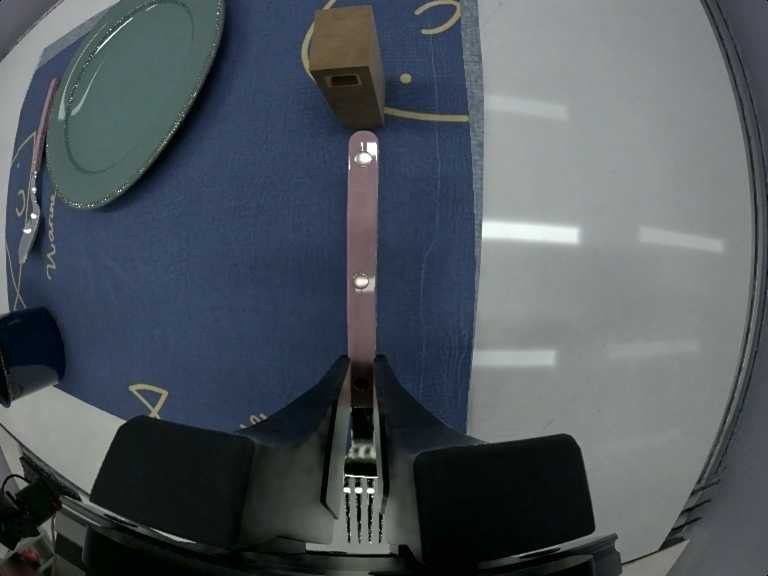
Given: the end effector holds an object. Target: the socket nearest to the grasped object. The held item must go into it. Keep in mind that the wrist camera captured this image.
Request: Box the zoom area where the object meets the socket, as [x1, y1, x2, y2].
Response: [260, 20, 470, 230]
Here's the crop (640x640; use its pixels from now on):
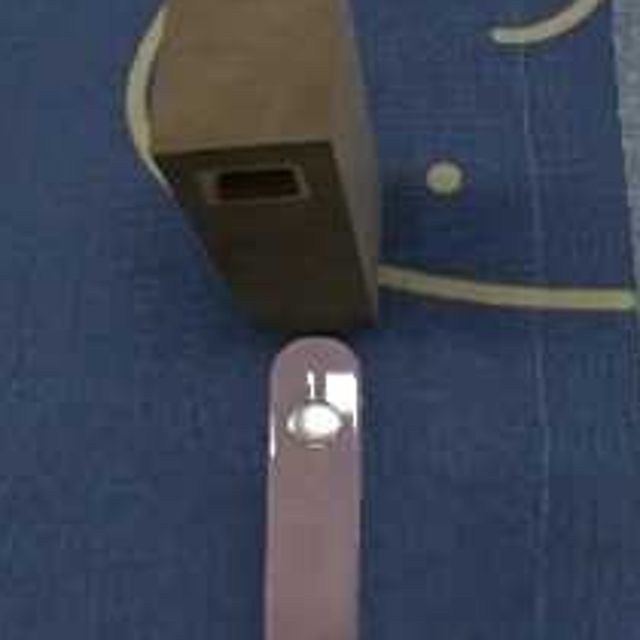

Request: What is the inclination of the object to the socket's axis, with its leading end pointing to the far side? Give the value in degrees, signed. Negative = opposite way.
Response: -7.1

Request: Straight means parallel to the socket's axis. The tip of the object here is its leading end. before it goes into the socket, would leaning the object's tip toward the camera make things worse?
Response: yes

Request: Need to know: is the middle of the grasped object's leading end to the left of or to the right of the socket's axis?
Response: Right

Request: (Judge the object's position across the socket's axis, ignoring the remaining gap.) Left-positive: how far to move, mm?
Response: 9.5 mm

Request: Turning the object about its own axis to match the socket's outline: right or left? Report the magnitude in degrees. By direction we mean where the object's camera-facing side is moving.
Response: 5.3 degrees left

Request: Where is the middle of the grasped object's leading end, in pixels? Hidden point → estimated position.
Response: (317, 342)

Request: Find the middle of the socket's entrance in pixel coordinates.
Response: (252, 185)

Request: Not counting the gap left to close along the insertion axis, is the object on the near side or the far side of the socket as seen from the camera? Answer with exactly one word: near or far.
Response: near

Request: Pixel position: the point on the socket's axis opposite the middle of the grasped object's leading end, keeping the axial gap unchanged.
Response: (244, 349)

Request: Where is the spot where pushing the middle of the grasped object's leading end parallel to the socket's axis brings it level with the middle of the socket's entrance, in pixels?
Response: (323, 175)

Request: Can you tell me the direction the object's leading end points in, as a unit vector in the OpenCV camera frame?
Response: [0.02, -0.97, -0.23]

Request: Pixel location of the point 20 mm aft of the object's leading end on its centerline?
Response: (314, 494)
